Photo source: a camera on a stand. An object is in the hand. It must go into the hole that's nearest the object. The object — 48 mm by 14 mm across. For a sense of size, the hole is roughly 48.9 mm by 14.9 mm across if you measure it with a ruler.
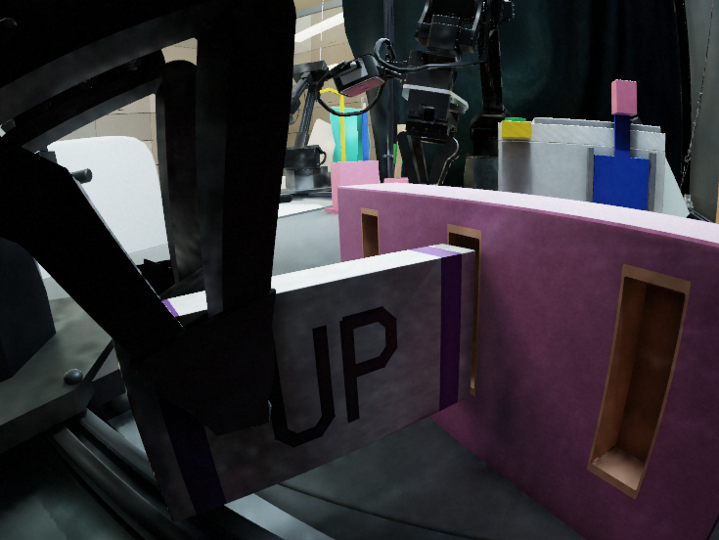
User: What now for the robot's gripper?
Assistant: Tilt the object's tail end 3 deg toward the top of the picture and 8 deg further from the camera, pivoting on its leading end. Shift the object 2.7 mm toward the top of the picture and 0.7 mm nearer to the camera. Then slide it straight in.
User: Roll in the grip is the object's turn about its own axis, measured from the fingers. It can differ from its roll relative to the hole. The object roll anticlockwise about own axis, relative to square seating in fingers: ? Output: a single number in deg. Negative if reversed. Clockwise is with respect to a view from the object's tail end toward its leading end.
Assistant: 0
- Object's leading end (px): [457, 322]
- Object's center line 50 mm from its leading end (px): [316, 369]
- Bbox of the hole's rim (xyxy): [447, 231, 479, 389]
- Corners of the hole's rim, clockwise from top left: [448, 231], [479, 238], [473, 389], [447, 371]
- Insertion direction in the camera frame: [0.87, -0.17, 0.47]
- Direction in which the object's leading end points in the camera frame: [0.78, -0.21, 0.59]
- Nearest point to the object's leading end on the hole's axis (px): [456, 313]
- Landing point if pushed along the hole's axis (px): [463, 320]
